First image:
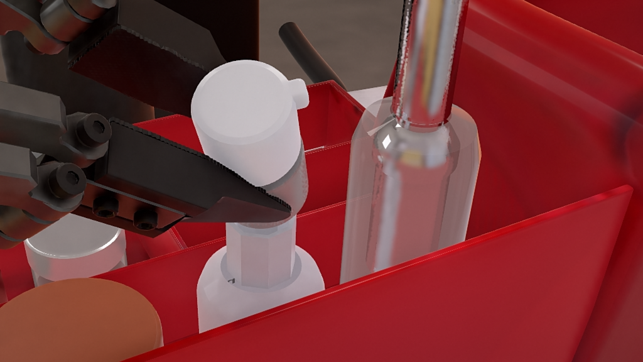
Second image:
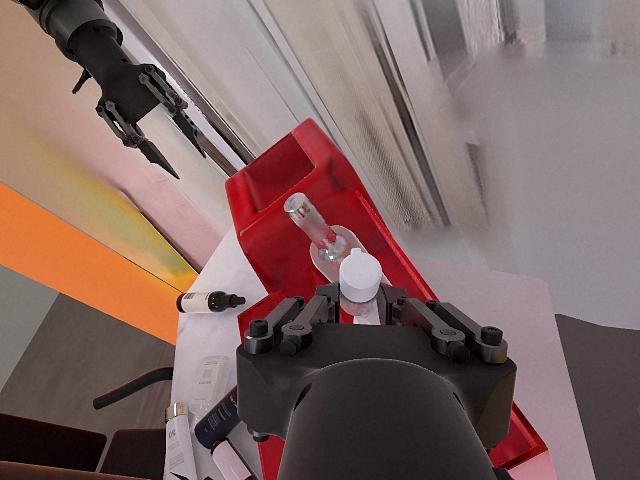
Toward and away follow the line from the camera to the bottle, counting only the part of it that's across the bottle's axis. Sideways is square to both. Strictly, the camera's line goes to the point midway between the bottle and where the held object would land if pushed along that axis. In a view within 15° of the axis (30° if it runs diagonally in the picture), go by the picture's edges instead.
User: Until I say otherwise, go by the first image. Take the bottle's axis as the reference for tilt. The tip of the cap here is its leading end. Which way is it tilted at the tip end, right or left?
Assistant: right
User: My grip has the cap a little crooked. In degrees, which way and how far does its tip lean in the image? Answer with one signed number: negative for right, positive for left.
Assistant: -6.4°
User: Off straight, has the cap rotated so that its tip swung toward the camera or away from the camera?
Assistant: Away from the camera
